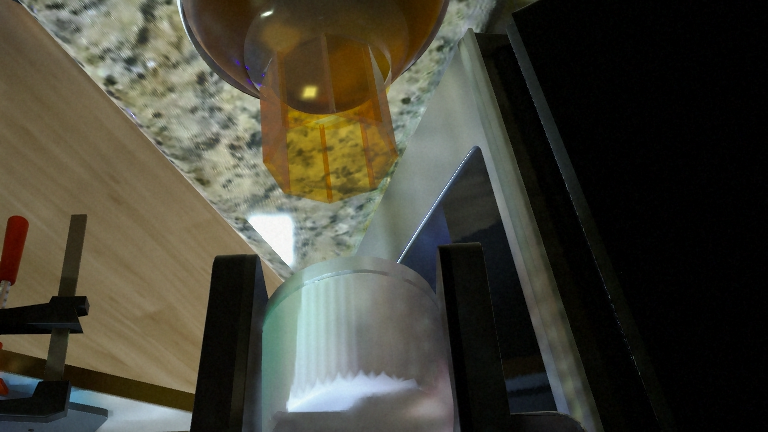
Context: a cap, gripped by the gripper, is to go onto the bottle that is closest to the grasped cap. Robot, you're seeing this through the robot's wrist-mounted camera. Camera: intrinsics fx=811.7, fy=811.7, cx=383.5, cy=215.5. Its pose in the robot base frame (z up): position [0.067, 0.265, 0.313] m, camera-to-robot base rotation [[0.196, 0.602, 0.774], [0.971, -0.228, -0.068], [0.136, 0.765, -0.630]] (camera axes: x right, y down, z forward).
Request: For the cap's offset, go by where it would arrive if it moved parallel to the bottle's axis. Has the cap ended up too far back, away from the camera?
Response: Yes

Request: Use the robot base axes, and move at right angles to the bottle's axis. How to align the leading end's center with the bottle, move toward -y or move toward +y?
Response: +y

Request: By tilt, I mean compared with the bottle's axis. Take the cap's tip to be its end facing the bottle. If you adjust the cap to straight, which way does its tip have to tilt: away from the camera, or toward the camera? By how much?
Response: Toward the camera, 10 degrees

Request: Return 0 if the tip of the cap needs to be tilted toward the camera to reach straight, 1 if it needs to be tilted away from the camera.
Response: 0

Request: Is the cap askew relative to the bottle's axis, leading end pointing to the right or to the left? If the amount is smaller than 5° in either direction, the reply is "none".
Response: none

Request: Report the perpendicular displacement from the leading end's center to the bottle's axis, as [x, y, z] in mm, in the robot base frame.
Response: [-5.7, 1.1, 0.0]

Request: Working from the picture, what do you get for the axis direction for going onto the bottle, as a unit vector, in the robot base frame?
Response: [0.00, 0.00, -1.00]

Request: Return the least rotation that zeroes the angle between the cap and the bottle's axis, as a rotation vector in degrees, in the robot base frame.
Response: [1, 10, 0]

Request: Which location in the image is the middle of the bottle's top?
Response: (331, 159)

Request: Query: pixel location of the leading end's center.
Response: (351, 321)

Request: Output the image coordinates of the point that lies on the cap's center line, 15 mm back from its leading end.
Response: (359, 391)

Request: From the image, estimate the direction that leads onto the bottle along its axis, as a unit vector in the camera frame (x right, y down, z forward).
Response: [-0.14, -0.76, 0.63]

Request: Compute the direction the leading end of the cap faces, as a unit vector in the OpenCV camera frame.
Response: [-0.11, -0.64, 0.76]

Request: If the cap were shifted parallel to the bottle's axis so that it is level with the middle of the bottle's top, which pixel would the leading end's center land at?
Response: (333, 180)
